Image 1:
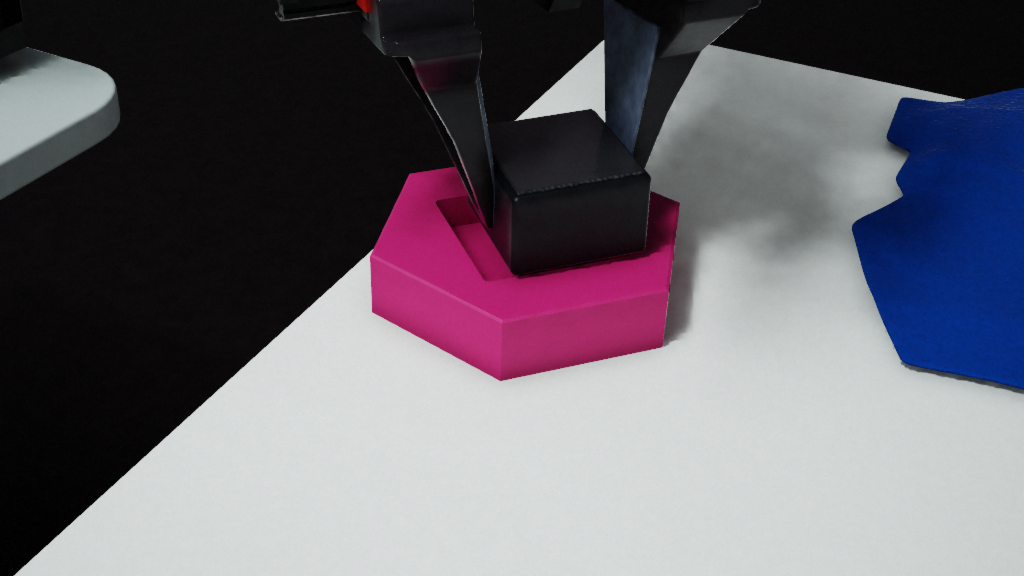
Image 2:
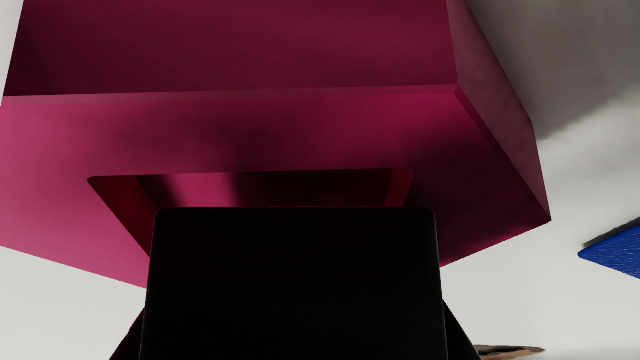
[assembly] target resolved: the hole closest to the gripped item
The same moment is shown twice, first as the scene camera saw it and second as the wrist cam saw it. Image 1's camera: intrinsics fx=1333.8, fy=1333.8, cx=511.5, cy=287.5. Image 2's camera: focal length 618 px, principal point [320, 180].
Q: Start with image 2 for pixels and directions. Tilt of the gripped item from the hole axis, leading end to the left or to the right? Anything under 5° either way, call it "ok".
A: ok
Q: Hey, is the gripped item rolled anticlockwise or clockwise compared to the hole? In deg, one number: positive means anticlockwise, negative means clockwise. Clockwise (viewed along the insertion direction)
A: -1
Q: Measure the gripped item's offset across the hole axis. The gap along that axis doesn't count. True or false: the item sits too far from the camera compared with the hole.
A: True
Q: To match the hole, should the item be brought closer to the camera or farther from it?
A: Closer
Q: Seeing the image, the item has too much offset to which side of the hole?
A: The right
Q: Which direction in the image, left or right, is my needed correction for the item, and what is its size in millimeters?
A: Left, 7 mm
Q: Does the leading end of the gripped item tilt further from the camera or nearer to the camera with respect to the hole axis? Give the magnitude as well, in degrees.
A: 1° nearer
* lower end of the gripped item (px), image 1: [553, 227]
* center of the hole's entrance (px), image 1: [530, 227]
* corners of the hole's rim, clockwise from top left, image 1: [434, 200], [571, 178], [633, 255], [485, 282]
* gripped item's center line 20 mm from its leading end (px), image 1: [555, 176]
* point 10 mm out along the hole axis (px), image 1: [531, 202]
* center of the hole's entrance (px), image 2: [264, 231]
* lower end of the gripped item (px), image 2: [297, 248]
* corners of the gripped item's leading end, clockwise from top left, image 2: [153, 203], [435, 202], [397, 279], [200, 280]
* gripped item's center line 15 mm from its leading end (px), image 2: [297, 321]
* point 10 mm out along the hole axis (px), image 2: [263, 280]
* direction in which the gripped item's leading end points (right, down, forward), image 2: [-0.01, -0.91, 0.41]
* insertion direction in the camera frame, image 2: [-0.03, -0.91, 0.42]
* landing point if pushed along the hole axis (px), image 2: [297, 239]
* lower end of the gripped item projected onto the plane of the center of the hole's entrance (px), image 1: [553, 231]
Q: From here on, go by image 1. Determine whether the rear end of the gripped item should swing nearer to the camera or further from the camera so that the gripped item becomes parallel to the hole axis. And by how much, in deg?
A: 1° further
